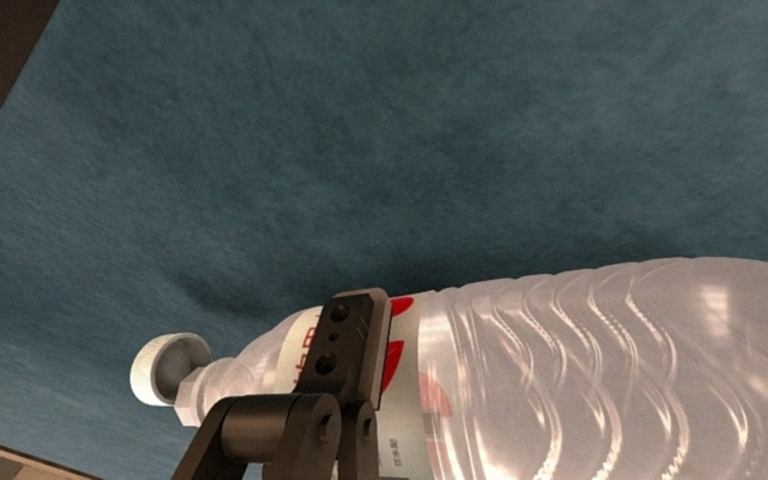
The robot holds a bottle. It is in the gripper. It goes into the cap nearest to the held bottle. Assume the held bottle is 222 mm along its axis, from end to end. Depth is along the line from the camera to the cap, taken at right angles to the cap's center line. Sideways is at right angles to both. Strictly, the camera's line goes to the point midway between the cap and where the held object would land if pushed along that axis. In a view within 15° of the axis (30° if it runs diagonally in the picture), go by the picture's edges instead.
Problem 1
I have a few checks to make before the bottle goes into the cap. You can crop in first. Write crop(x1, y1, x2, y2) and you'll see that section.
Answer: crop(120, 260, 340, 480)
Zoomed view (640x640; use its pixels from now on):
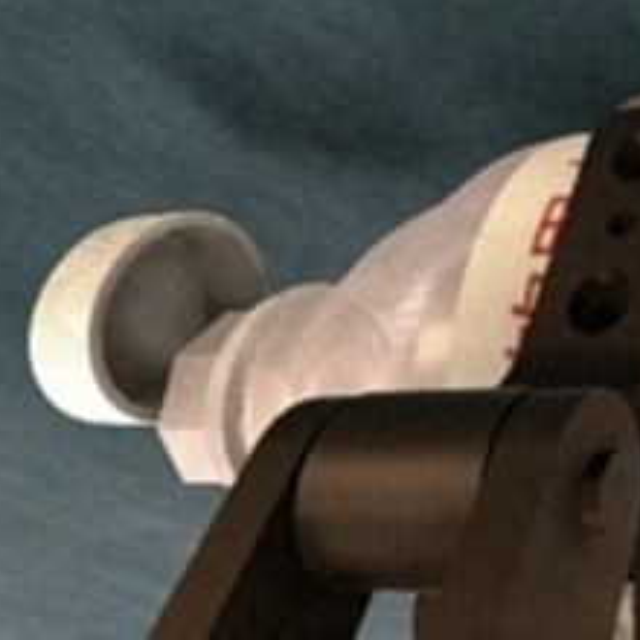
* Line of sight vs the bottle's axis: 42°
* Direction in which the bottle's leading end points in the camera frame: [-0.93, 0.18, 0.31]
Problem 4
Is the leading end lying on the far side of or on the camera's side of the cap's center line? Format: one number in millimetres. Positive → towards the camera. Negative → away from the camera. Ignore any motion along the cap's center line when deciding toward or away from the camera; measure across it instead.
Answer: -9.7
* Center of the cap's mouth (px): [185, 313]
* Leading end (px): [232, 396]
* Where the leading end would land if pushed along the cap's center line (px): [221, 396]
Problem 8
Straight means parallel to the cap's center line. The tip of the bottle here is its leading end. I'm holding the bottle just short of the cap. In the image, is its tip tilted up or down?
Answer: Down
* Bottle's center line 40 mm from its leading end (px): [433, 386]
